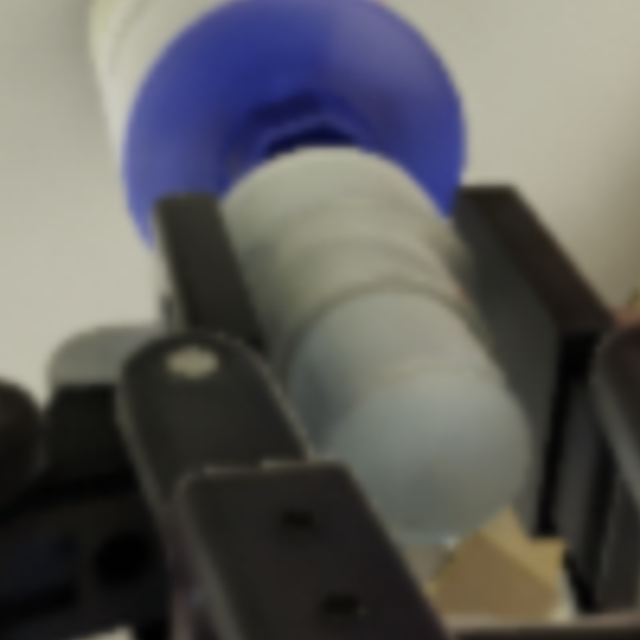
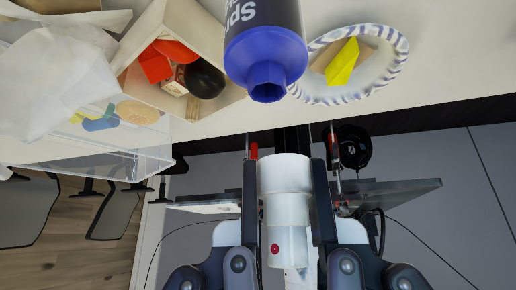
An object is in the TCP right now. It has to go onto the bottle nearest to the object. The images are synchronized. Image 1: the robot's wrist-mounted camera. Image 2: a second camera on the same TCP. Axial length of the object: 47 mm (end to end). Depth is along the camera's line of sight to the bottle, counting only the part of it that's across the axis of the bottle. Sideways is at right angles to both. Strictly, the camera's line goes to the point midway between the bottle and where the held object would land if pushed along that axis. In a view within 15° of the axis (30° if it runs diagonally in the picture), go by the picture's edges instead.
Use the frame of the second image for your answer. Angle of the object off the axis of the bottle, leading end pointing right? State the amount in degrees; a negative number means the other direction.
0
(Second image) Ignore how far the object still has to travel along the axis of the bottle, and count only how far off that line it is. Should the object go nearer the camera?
Yes
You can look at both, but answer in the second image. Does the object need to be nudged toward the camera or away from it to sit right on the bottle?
Toward it
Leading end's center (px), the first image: (319, 266)
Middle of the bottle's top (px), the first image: (315, 192)
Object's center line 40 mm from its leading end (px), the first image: (402, 417)
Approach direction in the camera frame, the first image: [0.01, -0.35, 0.94]
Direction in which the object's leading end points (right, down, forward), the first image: [0.01, -0.36, 0.93]
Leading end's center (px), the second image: (283, 162)
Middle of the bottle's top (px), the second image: (267, 93)
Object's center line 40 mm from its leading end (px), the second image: (288, 248)
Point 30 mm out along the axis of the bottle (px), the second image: (269, 141)
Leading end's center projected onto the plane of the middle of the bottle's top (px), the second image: (278, 96)
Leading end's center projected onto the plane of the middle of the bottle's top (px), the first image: (266, 171)
